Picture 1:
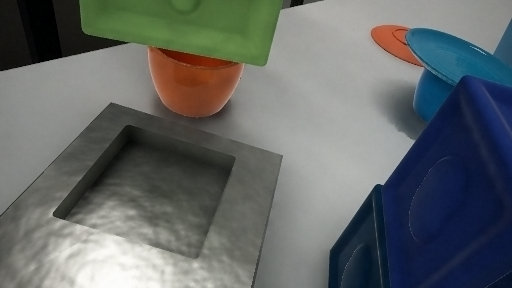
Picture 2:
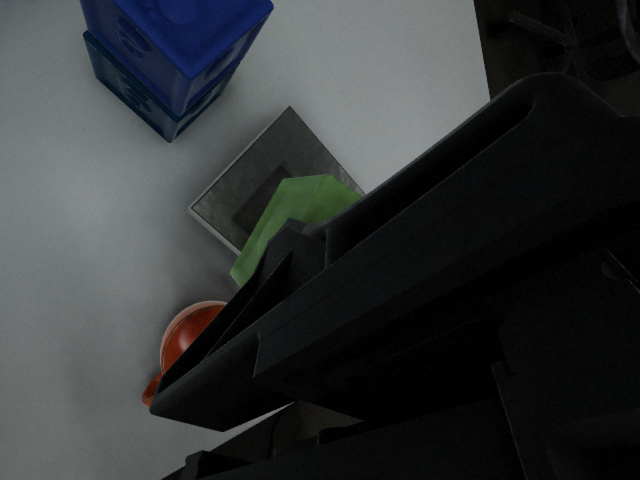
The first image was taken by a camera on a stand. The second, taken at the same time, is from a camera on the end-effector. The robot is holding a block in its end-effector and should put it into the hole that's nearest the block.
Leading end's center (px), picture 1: (188, 25)
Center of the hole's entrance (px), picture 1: (157, 182)
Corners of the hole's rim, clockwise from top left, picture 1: (127, 123), (236, 157), (197, 261), (50, 215)
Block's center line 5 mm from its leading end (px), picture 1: (189, 11)
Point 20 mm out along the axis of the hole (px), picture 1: (157, 148)
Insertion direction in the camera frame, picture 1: [-0.21, 0.71, 0.67]
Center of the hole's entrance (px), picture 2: (286, 215)
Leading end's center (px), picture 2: (300, 249)
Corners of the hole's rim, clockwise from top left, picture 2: (284, 158), (335, 213), (289, 271), (230, 218)
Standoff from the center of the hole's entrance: 59.1 mm
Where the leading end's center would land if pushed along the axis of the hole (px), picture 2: (263, 244)
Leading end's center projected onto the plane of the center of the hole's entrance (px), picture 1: (179, 142)

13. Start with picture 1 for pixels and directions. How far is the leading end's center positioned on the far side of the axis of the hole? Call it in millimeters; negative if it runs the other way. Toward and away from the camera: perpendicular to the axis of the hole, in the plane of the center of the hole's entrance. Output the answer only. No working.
24.6

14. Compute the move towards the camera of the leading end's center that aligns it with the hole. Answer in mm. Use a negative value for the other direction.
24.6

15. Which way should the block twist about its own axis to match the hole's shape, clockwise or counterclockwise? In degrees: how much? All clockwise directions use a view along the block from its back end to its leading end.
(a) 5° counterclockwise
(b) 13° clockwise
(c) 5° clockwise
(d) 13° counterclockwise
b

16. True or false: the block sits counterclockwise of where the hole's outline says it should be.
True.

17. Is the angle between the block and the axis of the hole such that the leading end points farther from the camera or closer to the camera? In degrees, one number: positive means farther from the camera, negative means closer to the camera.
-7

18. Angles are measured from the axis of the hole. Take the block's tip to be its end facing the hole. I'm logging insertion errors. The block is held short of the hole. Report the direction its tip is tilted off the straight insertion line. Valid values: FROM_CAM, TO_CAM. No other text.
TO_CAM

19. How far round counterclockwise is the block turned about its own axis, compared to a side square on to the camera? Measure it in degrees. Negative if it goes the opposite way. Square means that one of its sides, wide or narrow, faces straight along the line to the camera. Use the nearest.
-5
